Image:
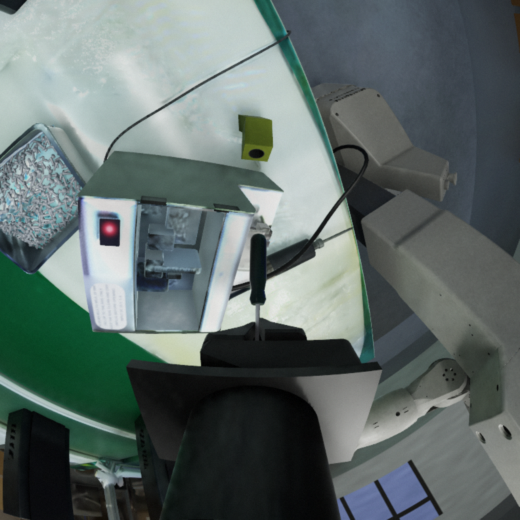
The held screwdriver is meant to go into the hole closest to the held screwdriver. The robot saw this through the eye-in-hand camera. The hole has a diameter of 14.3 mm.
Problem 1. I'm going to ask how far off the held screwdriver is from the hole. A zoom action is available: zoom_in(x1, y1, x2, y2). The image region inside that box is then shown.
zoom_in(130, 90, 310, 270)
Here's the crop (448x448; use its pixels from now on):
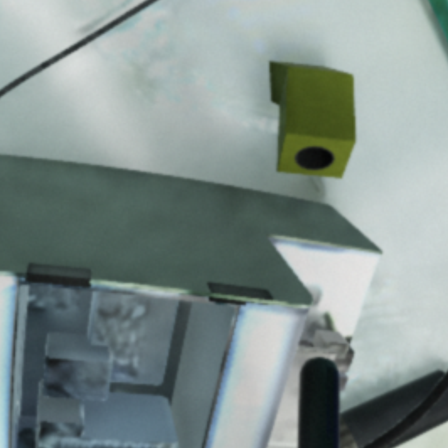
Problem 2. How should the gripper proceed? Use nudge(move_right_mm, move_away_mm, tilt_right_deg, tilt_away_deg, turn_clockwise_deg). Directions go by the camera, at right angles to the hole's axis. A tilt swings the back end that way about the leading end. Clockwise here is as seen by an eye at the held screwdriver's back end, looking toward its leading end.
nudge(-1.7, -0.2, 1, 9, 0)
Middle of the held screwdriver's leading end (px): (319, 361)
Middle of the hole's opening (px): (314, 158)
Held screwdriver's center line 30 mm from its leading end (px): (318, 443)
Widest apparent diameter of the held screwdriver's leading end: 34 px
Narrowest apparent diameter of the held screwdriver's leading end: 17 px
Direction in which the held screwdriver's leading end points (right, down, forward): [0.01, -0.91, 0.40]
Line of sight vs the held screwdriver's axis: 61 deg
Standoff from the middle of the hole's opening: 87 mm
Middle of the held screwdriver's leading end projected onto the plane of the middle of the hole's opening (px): (318, 158)
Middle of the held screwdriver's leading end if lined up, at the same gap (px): (314, 361)
